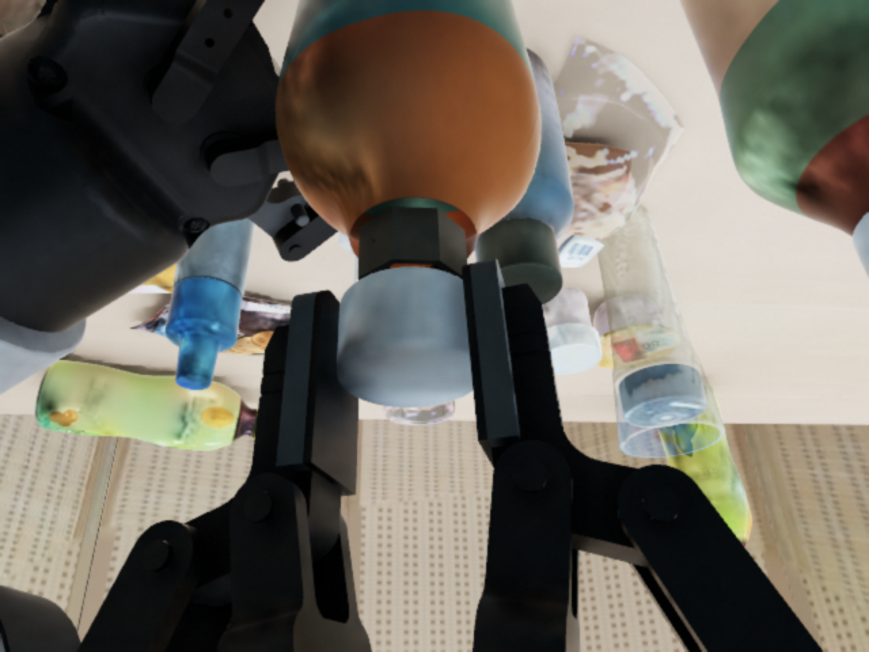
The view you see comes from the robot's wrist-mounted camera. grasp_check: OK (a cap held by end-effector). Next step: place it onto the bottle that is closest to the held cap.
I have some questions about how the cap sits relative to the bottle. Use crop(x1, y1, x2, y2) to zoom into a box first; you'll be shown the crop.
crop(320, 190, 520, 390)
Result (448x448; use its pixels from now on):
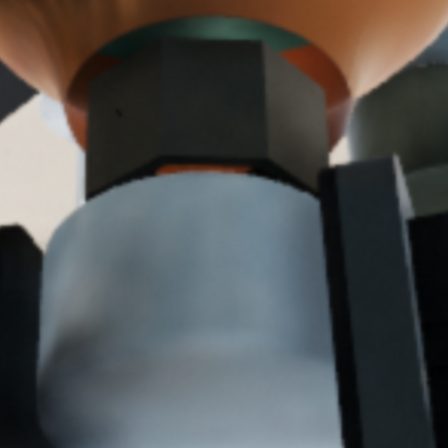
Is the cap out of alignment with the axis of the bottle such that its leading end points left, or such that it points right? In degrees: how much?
0°
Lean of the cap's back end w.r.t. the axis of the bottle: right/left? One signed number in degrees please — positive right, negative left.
0
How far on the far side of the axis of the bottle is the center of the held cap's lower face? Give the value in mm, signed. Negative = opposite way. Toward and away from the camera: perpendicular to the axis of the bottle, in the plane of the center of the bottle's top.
2.3
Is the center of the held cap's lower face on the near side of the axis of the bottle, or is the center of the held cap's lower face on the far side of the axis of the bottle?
Far side
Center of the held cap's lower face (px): x=201, y=260
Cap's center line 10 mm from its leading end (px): x=203, y=353
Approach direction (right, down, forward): [-0.04, -0.86, 0.51]
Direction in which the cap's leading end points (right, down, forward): [-0.04, -0.85, 0.52]
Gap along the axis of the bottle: 1.9 mm
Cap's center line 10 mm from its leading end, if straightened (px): x=203, y=353
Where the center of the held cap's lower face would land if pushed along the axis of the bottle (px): x=201, y=243
